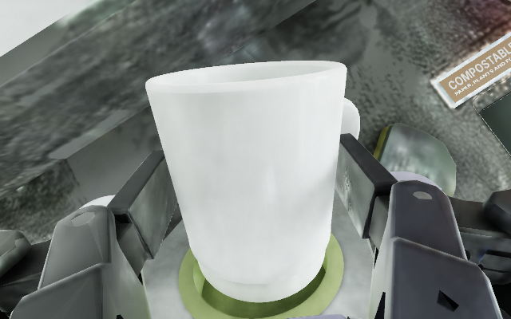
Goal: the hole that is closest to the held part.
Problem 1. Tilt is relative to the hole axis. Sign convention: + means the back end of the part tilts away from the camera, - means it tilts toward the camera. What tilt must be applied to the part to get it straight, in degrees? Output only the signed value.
+7
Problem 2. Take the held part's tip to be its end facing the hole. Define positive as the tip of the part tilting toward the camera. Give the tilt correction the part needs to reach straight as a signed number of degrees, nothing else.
7
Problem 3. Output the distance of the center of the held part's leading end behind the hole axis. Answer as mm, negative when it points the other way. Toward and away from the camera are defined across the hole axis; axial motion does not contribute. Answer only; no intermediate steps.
0.7
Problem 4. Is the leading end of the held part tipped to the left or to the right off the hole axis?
Left
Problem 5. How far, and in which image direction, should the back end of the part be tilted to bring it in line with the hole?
3° to the left
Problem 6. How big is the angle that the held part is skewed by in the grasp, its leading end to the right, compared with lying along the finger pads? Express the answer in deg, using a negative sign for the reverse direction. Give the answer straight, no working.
-1
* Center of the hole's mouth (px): (259, 252)
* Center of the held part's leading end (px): (260, 241)
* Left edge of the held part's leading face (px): (198, 250)
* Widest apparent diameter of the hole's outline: 136 px
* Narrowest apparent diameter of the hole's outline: 102 px
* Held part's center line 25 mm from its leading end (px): (257, 204)
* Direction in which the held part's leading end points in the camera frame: [0.07, 0.89, 0.45]
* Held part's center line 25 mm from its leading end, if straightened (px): (253, 201)
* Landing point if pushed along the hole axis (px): (262, 250)
